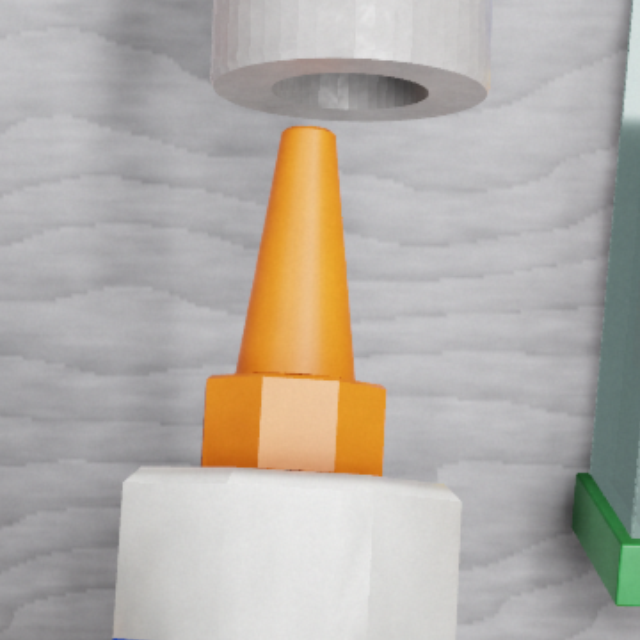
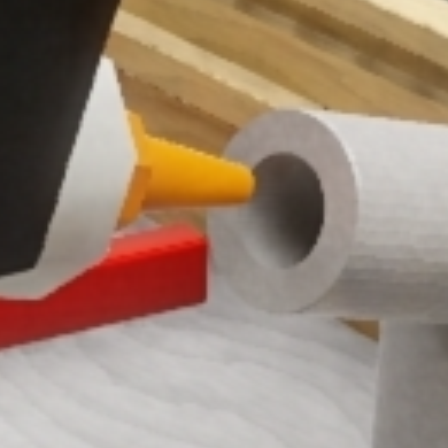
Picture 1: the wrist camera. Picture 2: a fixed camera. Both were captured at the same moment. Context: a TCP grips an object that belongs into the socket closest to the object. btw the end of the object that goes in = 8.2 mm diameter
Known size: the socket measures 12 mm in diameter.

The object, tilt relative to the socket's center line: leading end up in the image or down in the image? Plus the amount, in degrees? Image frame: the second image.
1 deg down

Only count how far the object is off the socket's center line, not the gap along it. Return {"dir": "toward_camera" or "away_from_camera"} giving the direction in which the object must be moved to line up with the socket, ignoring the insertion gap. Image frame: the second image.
{"dir": "toward_camera"}

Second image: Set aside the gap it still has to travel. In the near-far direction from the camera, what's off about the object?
It's too far from the camera.

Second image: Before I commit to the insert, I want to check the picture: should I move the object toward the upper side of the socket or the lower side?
Move it toward the lower side in the picture.

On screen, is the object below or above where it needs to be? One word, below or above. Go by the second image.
above

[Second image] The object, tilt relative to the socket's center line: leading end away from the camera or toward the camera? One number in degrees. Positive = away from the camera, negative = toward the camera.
-1
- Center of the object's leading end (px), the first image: [308, 130]
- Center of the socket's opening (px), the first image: [349, 91]
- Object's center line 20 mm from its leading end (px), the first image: [294, 396]
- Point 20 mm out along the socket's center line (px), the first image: [341, 354]
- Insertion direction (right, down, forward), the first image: [0.03, -0.99, 0.12]
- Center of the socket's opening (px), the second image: [280, 211]
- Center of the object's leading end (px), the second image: [241, 185]
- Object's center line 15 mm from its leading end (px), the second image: [134, 173]
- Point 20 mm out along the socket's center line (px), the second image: [141, 199]
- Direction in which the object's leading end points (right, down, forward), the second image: [0.68, 0.07, 0.73]
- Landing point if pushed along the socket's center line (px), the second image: [264, 188]
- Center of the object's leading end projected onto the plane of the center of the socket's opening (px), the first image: [310, 85]

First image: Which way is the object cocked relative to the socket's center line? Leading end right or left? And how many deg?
1 deg right

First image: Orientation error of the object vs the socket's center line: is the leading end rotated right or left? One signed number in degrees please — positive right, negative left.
1
